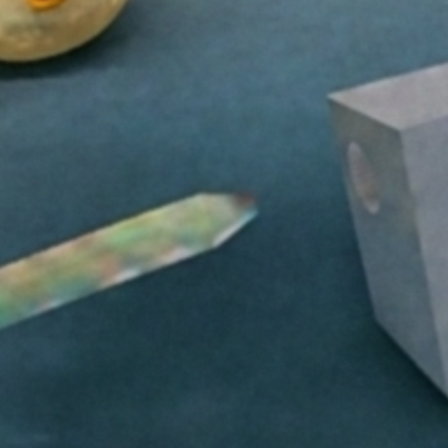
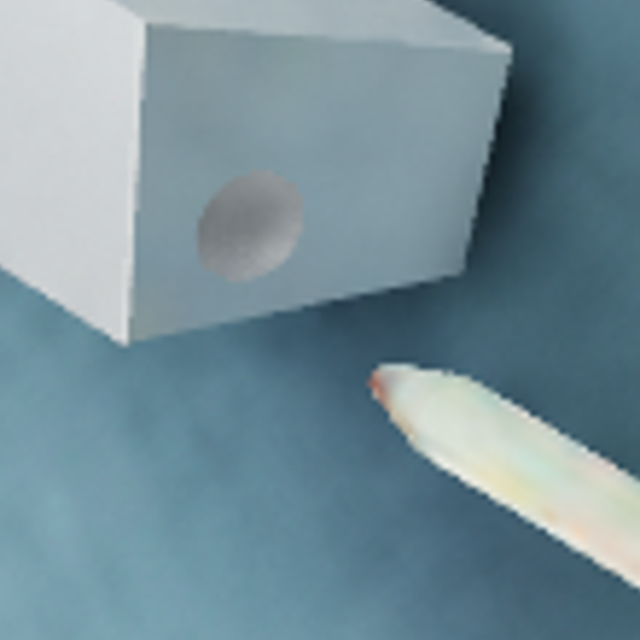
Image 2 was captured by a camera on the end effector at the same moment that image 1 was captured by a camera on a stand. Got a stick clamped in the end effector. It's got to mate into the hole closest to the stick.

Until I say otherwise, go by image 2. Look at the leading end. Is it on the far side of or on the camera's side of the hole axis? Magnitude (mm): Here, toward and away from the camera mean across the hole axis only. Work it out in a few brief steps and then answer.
Image 2: leading end at (380, 376), hole at (253, 227)
Image 1: leading end at (255, 203), hole at (362, 178)
Let g be the gap along the axis, d the offset away from image 2's camera, and s the offset downward in image 2
s ≈ 7.6 mm
In image 2 it looks 20.9 mm out along the axis: 0.75 g + 0.66 d - 0.02 s = 20.9
In image 1 it looks 23.3 mm out along the axis: 0.96 g + 0.24 d + 0.16 s = 23.3
Solving: g = 21.0 mm, d = 8.0 mm
So: far side, 8.0 mm

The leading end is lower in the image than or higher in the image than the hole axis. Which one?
lower
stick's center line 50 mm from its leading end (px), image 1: (36, 284)
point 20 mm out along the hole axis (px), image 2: (376, 303)
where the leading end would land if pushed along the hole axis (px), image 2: (257, 299)
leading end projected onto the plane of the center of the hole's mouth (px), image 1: (346, 173)

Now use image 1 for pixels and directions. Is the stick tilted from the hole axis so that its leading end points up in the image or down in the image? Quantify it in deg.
up, 1°
